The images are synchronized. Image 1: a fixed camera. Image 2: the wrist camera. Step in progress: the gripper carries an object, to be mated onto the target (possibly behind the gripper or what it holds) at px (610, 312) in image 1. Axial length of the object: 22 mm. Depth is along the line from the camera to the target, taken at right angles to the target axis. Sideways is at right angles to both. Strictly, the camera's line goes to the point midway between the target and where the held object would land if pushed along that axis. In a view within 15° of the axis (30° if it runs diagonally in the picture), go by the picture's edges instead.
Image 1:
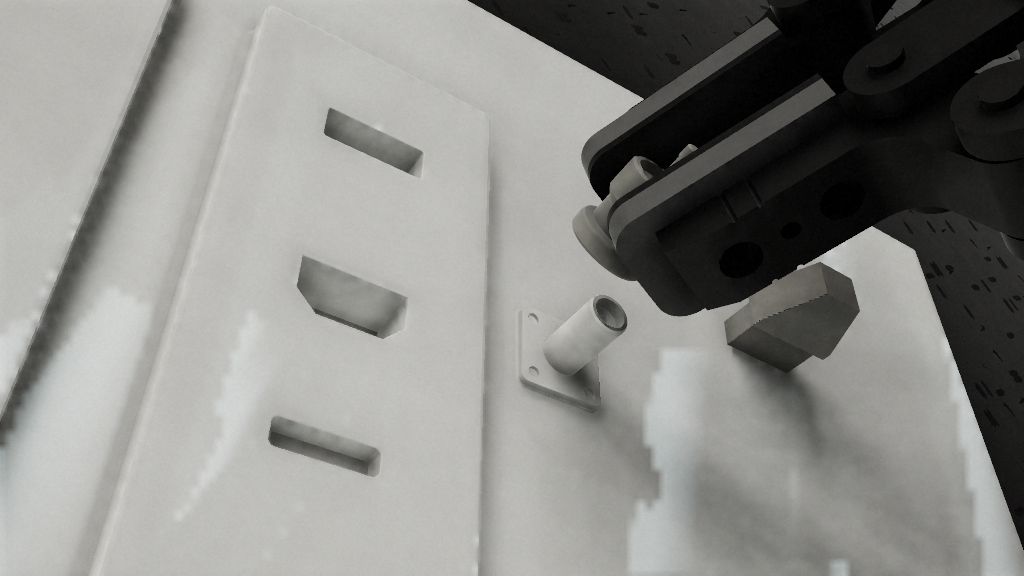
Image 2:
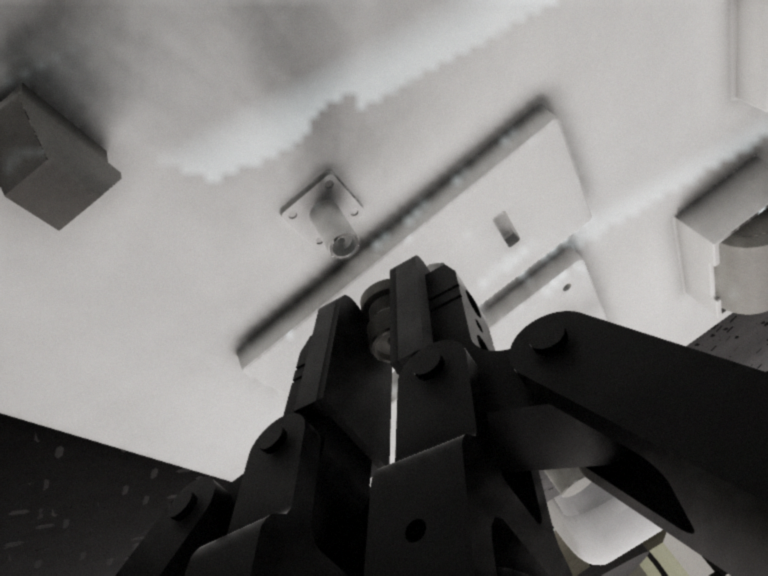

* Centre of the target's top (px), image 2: (344, 246)
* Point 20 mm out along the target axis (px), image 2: (375, 297)
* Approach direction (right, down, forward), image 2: [-0.40, -0.63, 0.67]

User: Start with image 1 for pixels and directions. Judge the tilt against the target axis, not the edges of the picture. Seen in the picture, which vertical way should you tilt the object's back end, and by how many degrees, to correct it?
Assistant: Down, 3°
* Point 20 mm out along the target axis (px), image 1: (683, 248)
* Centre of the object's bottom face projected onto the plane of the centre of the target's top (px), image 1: (559, 293)
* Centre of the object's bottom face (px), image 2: (389, 298)

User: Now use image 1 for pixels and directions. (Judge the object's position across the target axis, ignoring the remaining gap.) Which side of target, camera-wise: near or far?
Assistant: Near.

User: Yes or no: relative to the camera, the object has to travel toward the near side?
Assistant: No
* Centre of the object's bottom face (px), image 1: (605, 250)

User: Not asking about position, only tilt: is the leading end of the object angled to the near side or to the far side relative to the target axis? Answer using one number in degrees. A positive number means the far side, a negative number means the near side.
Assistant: -15

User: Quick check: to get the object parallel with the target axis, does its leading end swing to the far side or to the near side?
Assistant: Far side
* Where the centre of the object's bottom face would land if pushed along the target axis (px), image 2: (369, 266)

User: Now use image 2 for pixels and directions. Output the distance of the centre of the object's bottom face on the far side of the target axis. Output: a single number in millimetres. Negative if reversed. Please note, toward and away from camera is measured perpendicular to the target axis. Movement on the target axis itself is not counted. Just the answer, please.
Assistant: 10.8

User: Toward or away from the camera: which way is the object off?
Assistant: Away from the camera
